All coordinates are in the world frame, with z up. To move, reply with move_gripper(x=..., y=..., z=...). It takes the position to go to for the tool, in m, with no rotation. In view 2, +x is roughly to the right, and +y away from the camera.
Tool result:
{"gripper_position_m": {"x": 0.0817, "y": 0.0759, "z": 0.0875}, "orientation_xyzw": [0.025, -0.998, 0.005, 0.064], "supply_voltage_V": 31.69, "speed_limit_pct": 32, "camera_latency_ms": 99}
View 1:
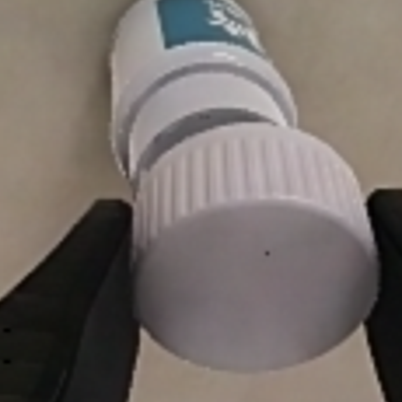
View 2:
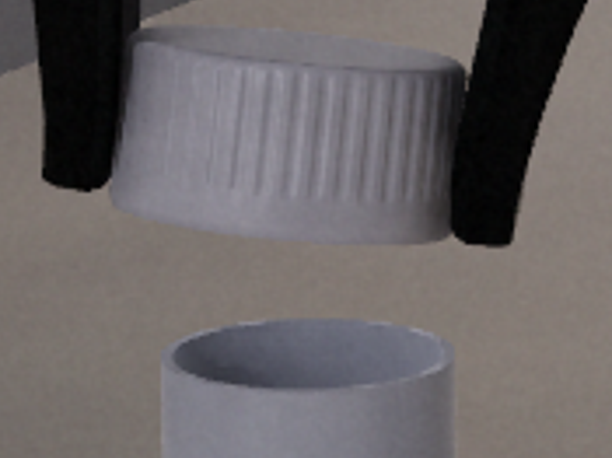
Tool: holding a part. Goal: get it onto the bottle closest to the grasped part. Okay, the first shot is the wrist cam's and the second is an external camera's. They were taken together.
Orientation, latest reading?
[0.025, -0.998, 0.005, 0.064]
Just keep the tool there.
move_gripper(x=0.0817, y=0.0759, z=0.0875)
